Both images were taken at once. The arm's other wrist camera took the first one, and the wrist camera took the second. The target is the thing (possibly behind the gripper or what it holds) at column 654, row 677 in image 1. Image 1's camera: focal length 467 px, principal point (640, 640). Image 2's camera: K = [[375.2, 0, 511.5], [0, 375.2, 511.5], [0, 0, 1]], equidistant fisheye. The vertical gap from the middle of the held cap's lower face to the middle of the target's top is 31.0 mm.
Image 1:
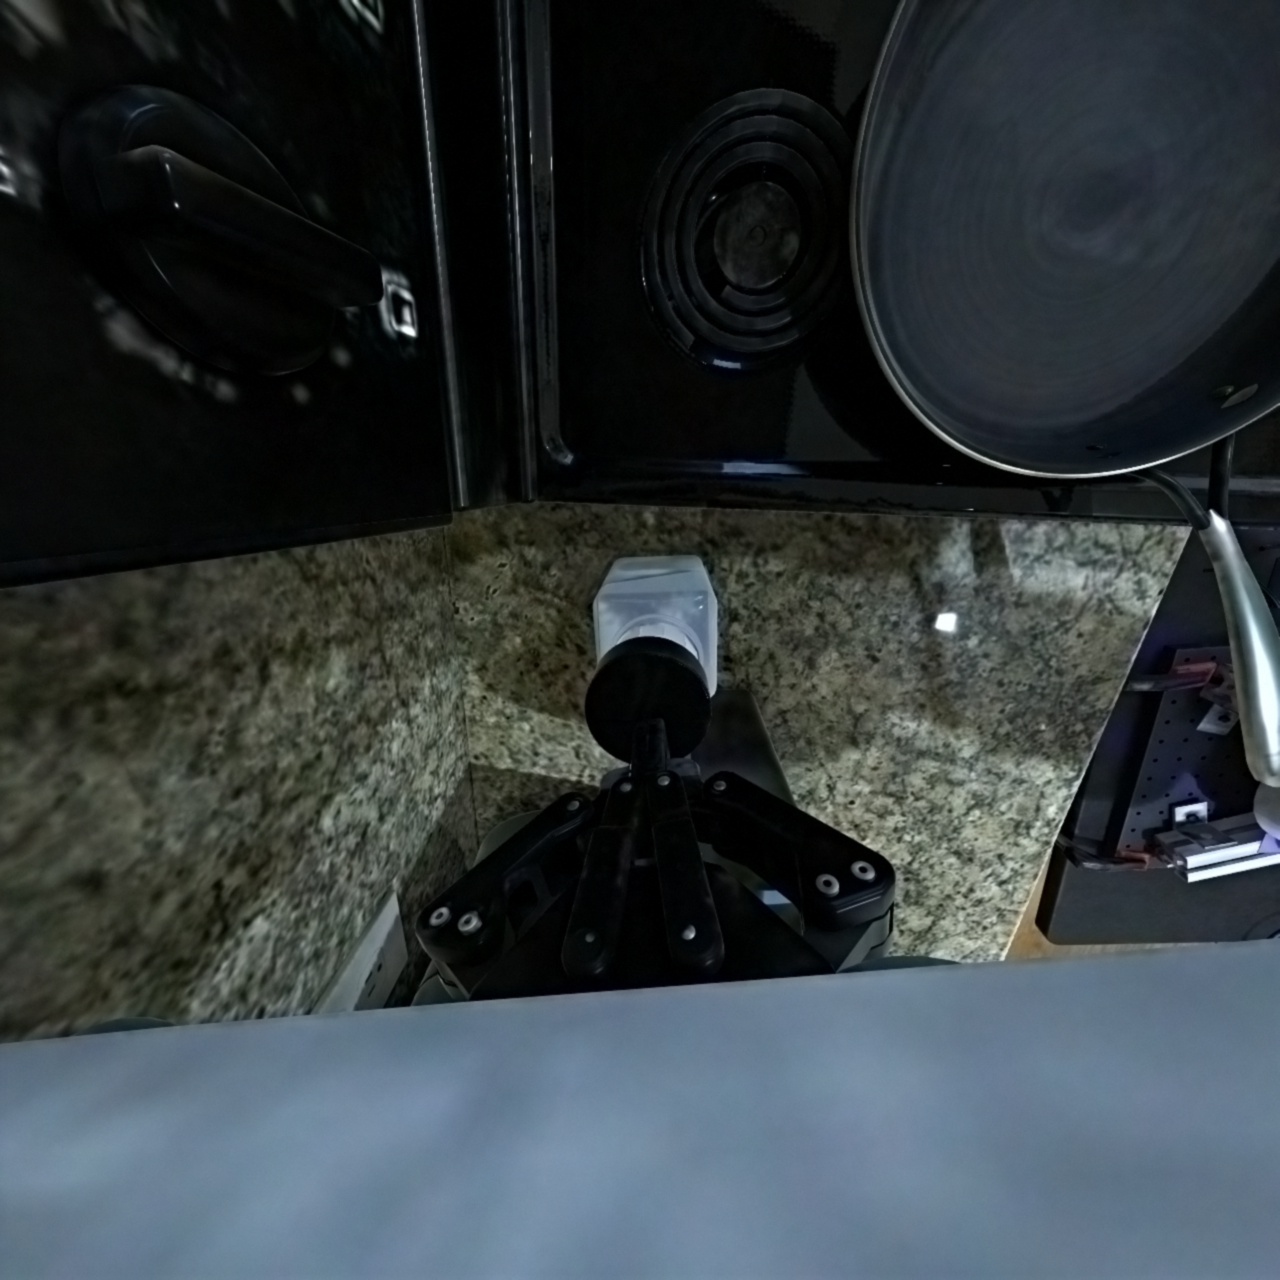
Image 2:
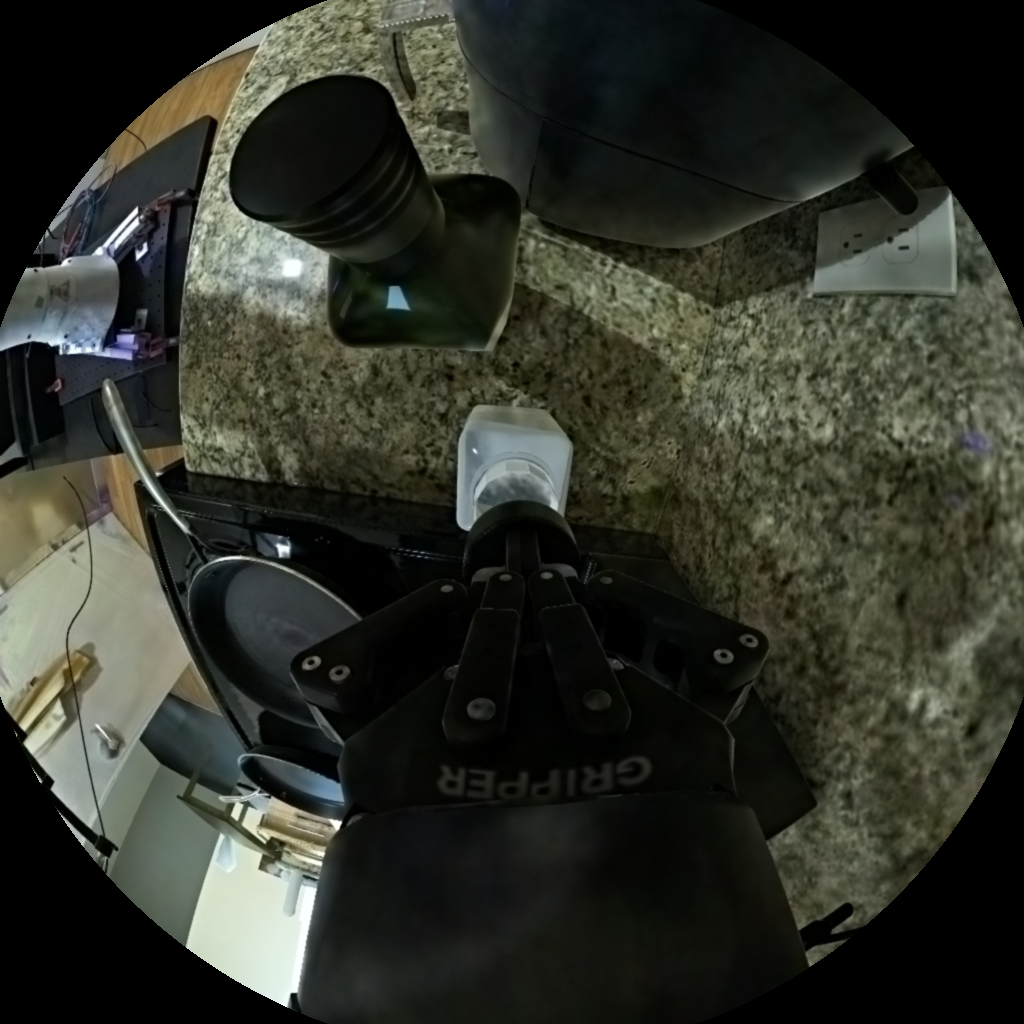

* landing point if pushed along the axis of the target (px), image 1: (651, 664)

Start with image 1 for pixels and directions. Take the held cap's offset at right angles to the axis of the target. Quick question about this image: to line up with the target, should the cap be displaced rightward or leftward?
It should be displaced rightward.

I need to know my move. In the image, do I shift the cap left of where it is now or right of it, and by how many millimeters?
Right of it, 2.1 mm
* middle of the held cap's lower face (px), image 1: (649, 690)
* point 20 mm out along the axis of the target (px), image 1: (653, 694)

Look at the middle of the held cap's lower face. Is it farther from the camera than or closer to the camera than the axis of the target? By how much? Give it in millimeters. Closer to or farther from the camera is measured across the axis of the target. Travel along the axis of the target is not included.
closer, 7.2 mm

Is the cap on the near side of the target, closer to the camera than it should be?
Yes
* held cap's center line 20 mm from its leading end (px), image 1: (647, 711)

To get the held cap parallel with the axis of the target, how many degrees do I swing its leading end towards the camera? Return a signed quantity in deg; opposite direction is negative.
+0.1
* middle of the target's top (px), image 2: (515, 511)
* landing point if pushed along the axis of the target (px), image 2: (517, 522)
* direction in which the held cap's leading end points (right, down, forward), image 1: [0.07, -0.34, 0.94]
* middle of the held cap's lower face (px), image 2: (519, 549)
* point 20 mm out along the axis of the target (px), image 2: (517, 526)
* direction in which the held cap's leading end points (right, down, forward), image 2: [-0.05, -0.42, 0.91]

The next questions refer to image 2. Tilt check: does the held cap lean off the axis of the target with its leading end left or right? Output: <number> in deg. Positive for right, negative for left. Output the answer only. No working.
-0.9
